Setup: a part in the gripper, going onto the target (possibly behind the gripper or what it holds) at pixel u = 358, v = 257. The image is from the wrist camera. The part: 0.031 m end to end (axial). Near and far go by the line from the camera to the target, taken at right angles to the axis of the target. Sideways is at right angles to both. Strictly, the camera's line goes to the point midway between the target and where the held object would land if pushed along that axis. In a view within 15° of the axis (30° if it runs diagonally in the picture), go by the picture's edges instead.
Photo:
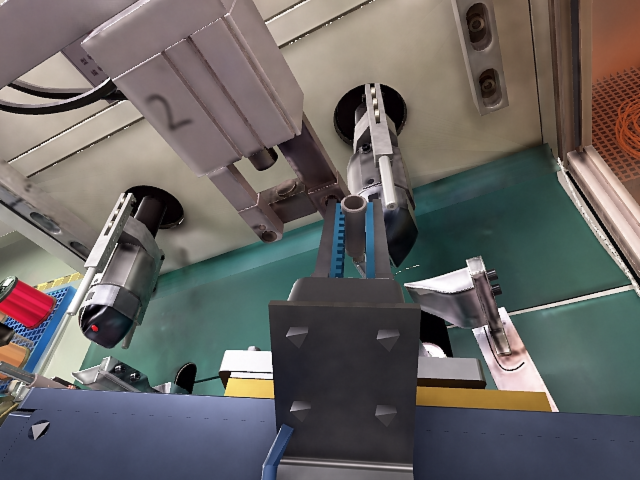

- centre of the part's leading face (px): (355, 250)
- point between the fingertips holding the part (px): (354, 216)
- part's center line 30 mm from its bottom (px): (353, 203)
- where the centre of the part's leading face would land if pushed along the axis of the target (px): (358, 255)
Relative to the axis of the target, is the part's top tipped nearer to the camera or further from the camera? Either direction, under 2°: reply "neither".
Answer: nearer
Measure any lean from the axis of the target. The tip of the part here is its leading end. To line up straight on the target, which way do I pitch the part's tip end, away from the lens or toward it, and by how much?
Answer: Toward the lens, 9°
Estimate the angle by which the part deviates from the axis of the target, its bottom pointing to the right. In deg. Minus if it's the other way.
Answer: -20
